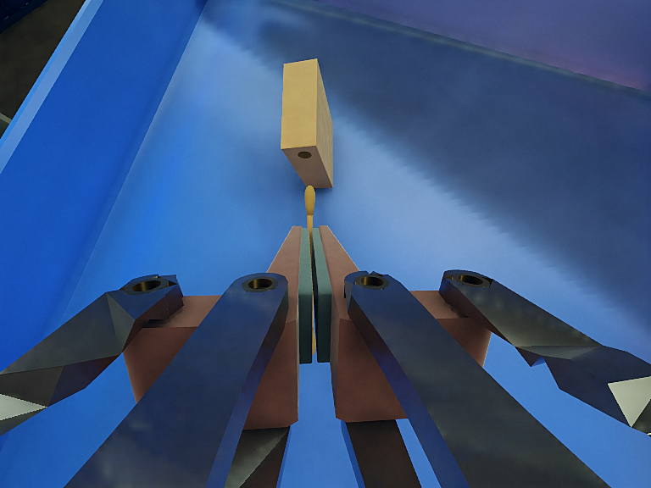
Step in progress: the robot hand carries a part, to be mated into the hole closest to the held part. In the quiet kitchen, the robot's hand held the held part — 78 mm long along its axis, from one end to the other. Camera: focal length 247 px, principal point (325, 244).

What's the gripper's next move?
Tilt the part's rear end 11 deg toward the viewer, pivoting on its leading end. Move the part 2.5 mm to the left and 3.9 mm toward the viewer. Then slide it straight in.
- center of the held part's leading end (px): (309, 185)
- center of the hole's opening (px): (304, 155)
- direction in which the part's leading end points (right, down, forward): [0.00, -1.00, -0.03]
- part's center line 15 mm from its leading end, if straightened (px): (309, 218)
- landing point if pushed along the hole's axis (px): (310, 159)
